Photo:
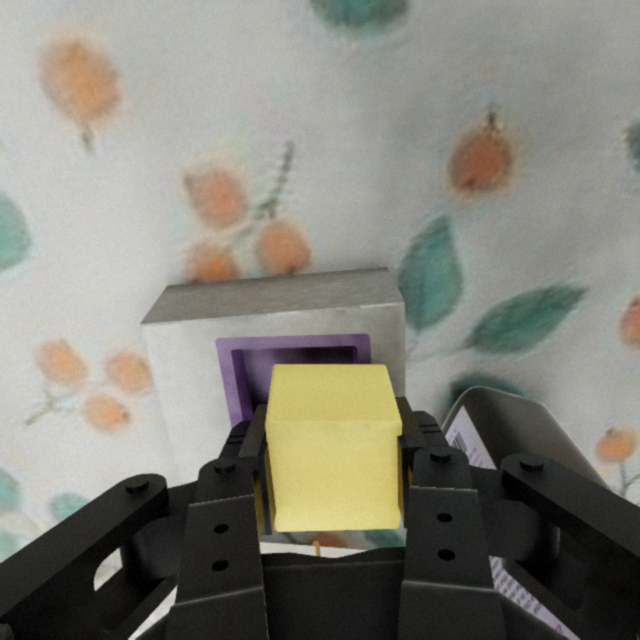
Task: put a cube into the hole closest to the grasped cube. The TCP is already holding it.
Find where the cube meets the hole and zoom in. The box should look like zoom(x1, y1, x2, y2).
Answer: zoom(170, 280, 510, 620)
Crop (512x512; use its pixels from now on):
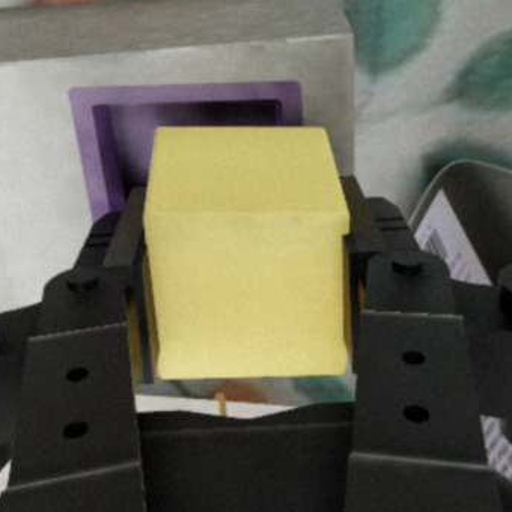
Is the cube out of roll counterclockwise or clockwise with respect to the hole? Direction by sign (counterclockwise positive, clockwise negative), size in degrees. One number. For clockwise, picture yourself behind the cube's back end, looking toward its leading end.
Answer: -1.1
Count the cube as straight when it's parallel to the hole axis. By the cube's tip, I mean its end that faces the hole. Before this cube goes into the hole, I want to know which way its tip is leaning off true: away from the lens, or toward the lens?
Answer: Away from the lens
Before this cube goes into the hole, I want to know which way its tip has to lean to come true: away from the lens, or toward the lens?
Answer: Toward the lens
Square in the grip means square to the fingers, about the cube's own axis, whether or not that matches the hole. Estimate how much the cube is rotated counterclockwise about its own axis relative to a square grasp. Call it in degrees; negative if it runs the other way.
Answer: -0.5
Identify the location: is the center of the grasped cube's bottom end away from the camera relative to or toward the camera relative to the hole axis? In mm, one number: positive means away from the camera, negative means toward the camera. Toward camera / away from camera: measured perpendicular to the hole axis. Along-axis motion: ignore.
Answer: 3.3
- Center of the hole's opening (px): (195,181)
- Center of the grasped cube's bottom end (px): (244,199)
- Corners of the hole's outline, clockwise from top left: (91,106), (281,90), (289,248), (118,263)
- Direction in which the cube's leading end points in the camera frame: [0.00, -0.35, 0.94]
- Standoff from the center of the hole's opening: 3.3 mm
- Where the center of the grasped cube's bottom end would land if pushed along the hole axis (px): (243,191)
